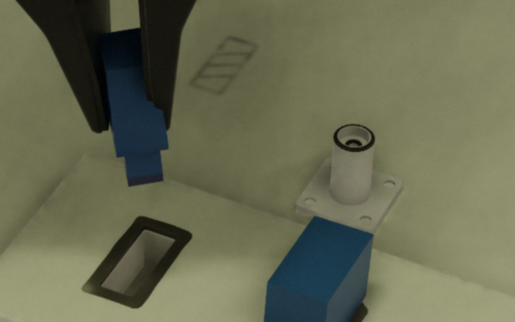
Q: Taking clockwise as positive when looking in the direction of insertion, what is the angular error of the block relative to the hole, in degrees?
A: -36°
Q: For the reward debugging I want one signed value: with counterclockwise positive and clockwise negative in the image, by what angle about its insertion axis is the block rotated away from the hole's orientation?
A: 36°
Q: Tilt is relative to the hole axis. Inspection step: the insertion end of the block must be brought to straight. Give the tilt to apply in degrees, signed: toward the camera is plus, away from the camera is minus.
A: 6°
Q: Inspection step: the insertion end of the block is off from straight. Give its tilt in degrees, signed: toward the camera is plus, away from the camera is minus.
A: -6°
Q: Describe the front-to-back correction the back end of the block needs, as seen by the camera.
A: Leaning away from the camera
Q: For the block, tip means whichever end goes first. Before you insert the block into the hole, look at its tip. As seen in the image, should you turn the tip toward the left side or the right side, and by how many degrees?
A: The left side, 5 degrees
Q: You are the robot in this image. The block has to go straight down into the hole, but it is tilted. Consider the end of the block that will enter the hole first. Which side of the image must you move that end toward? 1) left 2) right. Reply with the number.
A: 1
